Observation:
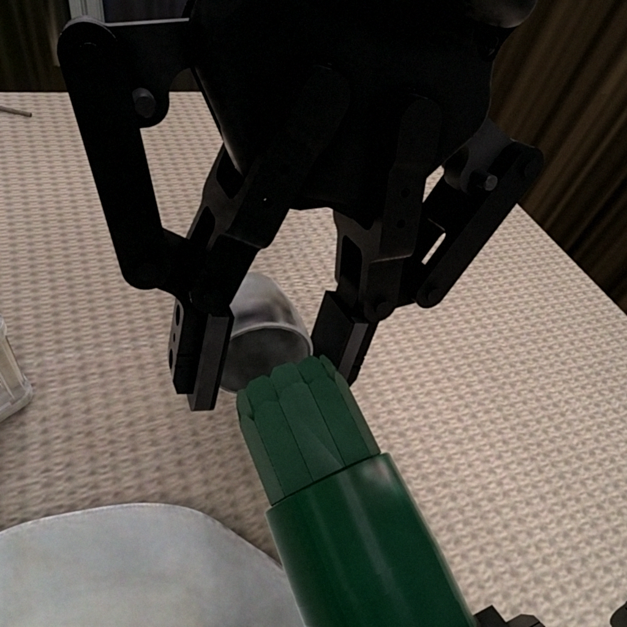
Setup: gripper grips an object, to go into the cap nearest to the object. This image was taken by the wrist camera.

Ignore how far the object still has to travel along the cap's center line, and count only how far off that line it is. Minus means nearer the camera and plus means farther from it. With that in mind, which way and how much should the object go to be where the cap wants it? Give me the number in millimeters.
+20 mm
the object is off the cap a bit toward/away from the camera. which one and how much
toward, 20 mm
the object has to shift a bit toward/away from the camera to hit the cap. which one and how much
away, 20 mm
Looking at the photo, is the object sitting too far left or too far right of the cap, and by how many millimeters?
Too far right, 5 mm
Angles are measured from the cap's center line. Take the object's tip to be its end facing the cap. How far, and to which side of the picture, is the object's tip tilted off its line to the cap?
7° to the left
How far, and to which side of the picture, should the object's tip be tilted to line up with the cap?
7° to the right
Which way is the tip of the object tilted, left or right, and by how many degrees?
Left, 7 degrees
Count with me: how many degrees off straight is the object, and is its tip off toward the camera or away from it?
21 degrees, toward the camera.
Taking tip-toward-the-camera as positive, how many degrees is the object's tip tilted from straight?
21 degrees
